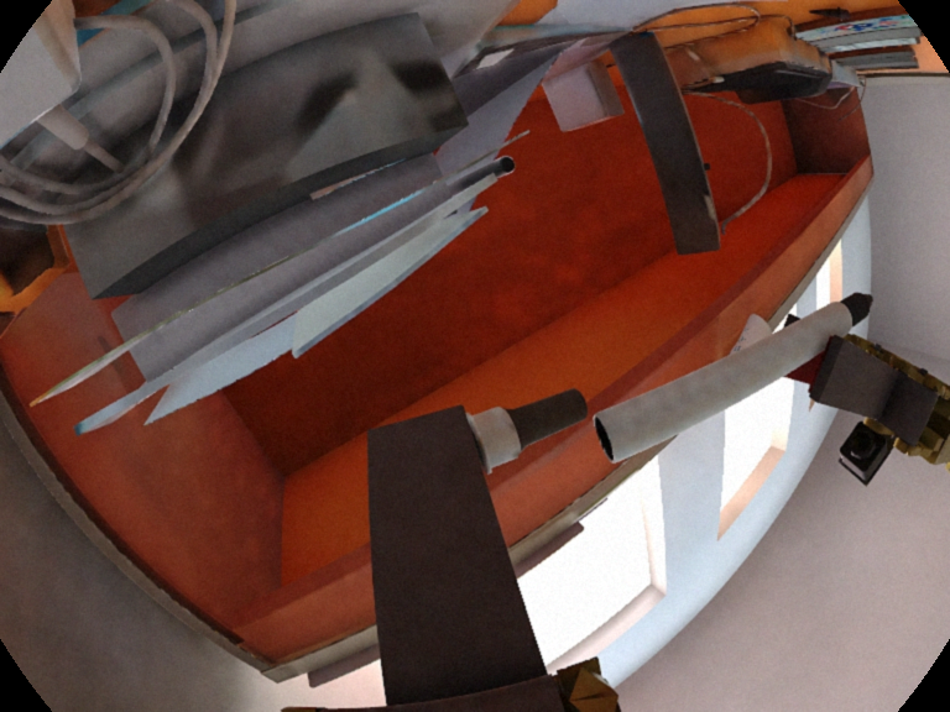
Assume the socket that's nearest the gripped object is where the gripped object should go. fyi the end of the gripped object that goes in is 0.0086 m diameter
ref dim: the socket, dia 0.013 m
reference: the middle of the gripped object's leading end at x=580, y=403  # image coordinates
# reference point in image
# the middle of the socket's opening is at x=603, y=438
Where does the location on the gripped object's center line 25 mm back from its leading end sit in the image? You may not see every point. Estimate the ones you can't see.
x=485, y=440
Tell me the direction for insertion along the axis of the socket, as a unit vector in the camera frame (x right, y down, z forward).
[0.93, -0.36, -0.04]
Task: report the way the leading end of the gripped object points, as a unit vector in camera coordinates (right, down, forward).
[0.93, -0.31, 0.19]
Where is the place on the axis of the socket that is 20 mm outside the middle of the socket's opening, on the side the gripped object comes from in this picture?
x=536, y=465
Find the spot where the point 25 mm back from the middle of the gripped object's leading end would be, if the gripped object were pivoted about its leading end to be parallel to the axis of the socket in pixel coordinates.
x=484, y=439
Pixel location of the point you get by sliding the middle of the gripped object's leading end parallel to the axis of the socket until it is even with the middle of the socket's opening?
x=597, y=396
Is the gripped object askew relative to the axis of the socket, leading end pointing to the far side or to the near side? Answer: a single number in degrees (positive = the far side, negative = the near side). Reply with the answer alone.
14
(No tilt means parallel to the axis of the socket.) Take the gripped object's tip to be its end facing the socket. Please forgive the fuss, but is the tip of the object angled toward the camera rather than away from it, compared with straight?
No
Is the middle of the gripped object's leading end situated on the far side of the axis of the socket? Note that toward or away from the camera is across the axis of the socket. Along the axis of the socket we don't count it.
no
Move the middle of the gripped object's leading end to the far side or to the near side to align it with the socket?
far side
